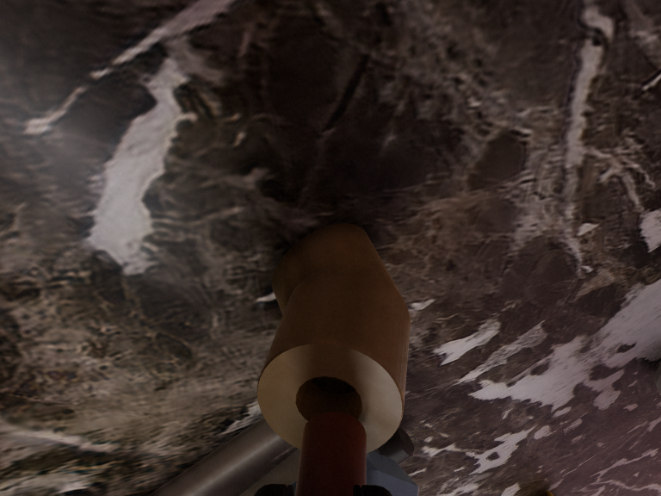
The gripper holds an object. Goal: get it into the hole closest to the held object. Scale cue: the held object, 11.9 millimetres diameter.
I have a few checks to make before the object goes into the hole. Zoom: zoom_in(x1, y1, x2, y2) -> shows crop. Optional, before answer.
zoom_in(270, 306, 460, 496)
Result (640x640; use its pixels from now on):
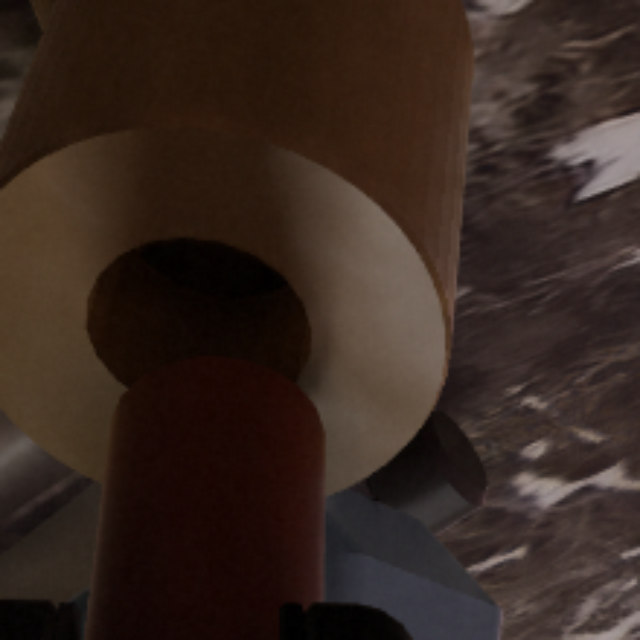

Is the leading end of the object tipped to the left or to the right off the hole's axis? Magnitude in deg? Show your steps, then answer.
Leading end at (218, 422)
10 mm back along its center line: (209, 559)
If it were straight, that would be at (190, 556)
The difference has a component of 18.9 px to the right
At about 19.28 px/mm, that's 18.9 / 19.28 = 1.0 mm
Its tail end leans asin(1.0 / 10) = 6° that way, so its leading end points to the left
Answer: left, 6°

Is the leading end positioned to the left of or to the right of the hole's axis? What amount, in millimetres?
right, 2.2 mm

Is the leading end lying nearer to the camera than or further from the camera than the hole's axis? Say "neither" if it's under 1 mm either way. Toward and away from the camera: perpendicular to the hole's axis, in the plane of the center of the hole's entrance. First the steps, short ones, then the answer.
Leading end at (218, 422), hole at (197, 329)
Gap along the axis ≈ 2.7 mm
Pushed straight in, it lands at (224, 389)
Its miss has a component of 53.1 px further from the camera
Scale that way ≈ 13.41 px/mm
Offset = 53.1 / 13.41 = 4.0 mm
Answer: further
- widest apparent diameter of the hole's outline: 227 px
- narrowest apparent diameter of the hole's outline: 173 px
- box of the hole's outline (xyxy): [86, 238, 310, 416]
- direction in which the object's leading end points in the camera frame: [0.05, -0.48, 0.88]
